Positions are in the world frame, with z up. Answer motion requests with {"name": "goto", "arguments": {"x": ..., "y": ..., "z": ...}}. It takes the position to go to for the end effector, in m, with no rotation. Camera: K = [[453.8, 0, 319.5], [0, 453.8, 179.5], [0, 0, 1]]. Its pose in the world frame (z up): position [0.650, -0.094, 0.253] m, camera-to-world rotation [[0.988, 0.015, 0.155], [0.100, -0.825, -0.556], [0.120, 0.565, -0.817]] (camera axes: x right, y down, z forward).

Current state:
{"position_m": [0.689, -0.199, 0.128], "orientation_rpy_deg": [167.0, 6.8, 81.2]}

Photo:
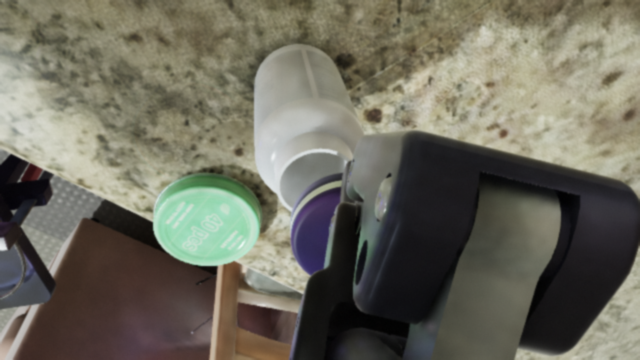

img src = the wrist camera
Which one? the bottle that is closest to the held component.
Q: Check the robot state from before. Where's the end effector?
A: [0.689, -0.199, 0.128]
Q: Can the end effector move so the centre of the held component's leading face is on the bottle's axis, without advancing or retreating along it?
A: {"name": "goto", "arguments": {"x": 0.681, "y": -0.198, "z": 0.128}}
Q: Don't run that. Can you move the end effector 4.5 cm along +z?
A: {"name": "goto", "arguments": {"x": 0.689, "y": -0.199, "z": 0.173}}
